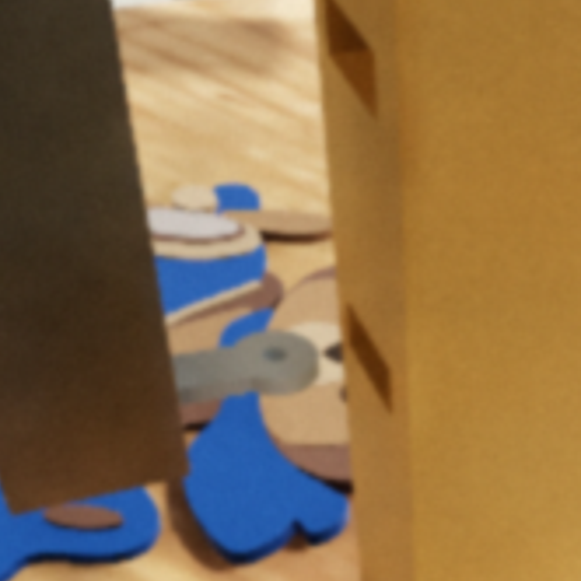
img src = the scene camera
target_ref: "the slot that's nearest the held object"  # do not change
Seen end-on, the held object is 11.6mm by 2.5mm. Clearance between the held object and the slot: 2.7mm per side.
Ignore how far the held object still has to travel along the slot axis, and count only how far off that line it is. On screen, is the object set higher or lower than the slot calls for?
higher
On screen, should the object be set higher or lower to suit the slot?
lower
